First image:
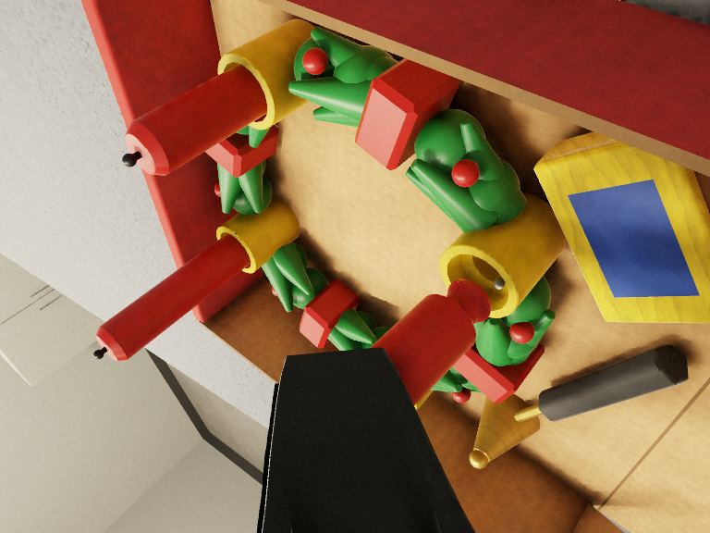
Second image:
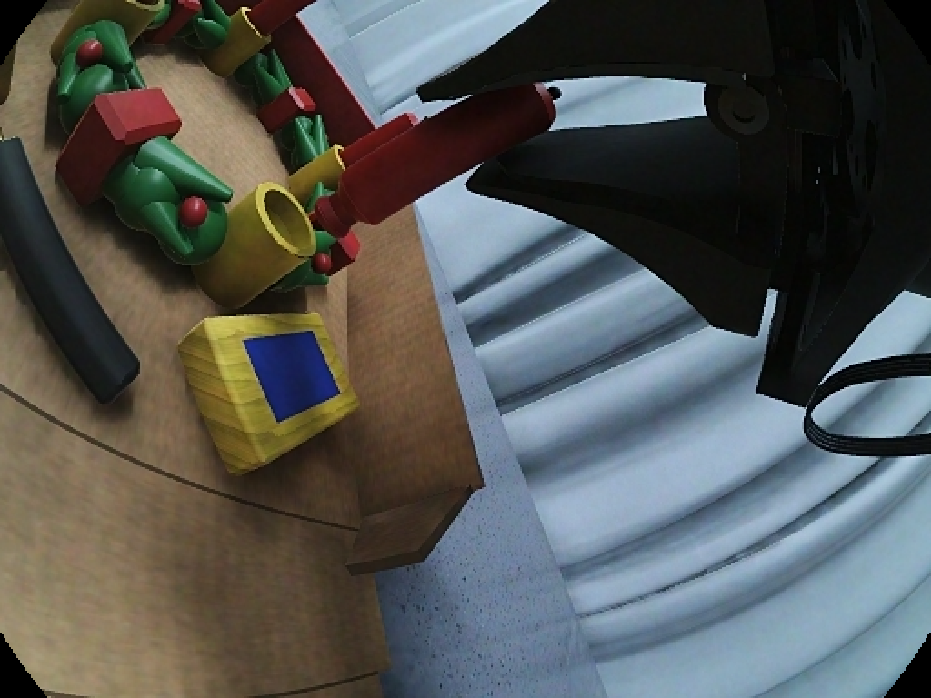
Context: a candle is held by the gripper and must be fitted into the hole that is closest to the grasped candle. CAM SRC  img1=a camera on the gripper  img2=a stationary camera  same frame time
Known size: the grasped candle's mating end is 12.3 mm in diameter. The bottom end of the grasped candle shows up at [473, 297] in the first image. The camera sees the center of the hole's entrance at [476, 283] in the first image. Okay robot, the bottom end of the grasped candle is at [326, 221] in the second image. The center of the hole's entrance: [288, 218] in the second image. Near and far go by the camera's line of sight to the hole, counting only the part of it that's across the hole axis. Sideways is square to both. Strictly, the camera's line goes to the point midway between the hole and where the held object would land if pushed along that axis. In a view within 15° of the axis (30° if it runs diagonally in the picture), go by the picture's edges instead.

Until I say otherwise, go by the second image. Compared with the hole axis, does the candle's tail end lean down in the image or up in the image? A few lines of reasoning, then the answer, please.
Leading end at [326, 221]
50 mm back along its center line: [503, 115]
If it were straight, that would be at [509, 121]
The difference has a component of 6.8 px up in the image
At about 4.11 px/mm, that's 6.8 / 4.11 = 1.7 mm
Its tail end leans asin(1.7 / 50) = 2° that way, so its leading end points down in the image
Final answer: up

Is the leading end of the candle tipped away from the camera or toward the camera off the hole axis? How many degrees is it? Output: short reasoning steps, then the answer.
If it were straight, the candle would be seen about 69° from end-on
It's seen about 72° from end-on
Its tail end leans 72 - 69 = 3° away from the camera, so its leading end points toward the camera
Final answer: toward, 3 deg

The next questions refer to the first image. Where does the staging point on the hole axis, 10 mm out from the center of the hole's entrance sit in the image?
[456, 306]

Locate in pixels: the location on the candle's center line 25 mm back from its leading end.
[408, 360]

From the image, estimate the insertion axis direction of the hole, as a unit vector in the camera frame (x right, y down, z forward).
[0.64, -0.58, 0.51]

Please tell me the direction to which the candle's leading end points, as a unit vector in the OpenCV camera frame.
[0.69, -0.55, 0.47]

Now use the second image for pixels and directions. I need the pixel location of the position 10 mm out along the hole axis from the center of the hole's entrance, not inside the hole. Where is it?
[318, 197]

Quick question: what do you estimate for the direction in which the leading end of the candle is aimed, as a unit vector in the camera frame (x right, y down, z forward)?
[-0.87, 0.47, 0.17]

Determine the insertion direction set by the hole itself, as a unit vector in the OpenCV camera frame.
[-0.89, 0.41, 0.20]

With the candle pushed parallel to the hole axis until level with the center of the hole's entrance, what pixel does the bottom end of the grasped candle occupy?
[299, 239]

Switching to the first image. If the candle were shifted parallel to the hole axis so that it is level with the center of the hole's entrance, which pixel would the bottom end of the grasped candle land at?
[491, 276]
